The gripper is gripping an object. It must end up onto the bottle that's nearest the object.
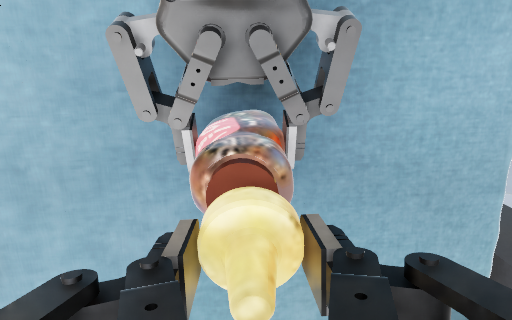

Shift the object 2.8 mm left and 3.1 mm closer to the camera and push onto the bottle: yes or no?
Yes. It's already straight, so go ahead.
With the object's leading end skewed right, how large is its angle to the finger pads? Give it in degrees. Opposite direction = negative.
1
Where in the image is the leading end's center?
(250, 232)
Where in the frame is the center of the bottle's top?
(242, 198)
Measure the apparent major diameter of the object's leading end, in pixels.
100
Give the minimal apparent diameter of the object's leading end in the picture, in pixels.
89
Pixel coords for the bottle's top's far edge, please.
(244, 231)
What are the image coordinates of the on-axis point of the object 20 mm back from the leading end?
(251, 259)
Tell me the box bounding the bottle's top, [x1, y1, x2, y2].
[205, 163, 278, 231]
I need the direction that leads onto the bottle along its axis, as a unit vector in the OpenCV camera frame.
[-0.05, -0.27, 0.96]
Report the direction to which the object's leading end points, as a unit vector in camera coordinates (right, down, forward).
[-0.03, -0.29, 0.96]
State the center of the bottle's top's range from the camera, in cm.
17.9 cm
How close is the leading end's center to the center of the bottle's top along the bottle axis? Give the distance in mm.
30.7 mm
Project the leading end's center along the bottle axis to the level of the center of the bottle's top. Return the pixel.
(248, 203)
